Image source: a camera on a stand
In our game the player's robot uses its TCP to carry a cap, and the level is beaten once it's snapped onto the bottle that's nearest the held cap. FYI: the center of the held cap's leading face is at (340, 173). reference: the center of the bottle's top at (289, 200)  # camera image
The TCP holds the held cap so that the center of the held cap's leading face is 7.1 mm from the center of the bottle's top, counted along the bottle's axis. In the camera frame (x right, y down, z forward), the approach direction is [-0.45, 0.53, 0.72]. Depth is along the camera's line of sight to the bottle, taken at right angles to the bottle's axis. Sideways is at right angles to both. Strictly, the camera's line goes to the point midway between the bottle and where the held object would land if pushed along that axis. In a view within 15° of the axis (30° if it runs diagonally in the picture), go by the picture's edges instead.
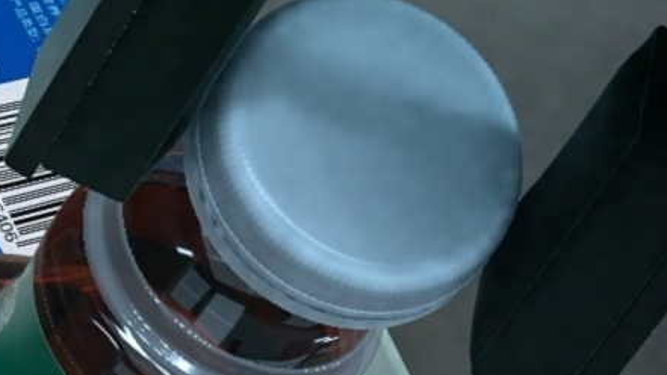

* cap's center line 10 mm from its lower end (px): (370, 141)
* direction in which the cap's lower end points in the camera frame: [-0.33, 0.37, 0.87]
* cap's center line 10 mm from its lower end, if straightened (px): (380, 127)
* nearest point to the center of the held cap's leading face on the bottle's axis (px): (315, 169)
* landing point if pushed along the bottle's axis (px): (313, 204)
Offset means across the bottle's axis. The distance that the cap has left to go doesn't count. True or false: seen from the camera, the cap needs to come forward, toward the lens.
True
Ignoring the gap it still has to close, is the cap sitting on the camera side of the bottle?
No
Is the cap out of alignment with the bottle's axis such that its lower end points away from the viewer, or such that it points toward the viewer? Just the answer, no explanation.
away
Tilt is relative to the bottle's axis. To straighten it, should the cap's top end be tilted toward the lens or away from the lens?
Away from the lens, 14 degrees.
